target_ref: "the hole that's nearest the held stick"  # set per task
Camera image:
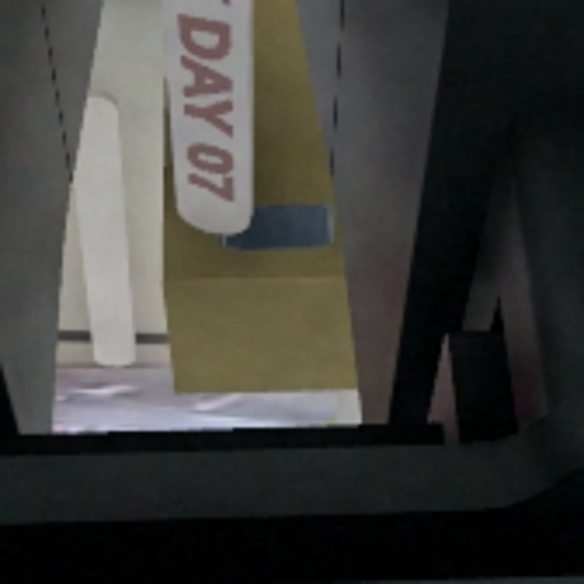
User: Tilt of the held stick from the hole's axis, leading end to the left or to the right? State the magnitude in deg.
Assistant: 1° left
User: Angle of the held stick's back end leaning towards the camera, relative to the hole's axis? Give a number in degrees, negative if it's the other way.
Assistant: -1
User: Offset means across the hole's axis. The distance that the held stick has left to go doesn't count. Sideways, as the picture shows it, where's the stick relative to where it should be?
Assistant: Too far left
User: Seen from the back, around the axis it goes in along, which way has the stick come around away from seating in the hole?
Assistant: Clockwise
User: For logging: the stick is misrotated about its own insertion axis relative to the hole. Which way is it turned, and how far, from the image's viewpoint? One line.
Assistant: clockwise 14 degrees
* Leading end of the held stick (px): [215, 227]
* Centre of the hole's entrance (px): [275, 227]
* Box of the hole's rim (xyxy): [222, 205, 329, 249]
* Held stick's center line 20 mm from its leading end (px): [212, 141]
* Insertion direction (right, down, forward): [0.00, 0.58, 0.81]
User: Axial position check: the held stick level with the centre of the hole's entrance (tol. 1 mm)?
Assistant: Yes
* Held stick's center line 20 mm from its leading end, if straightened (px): [210, 143]
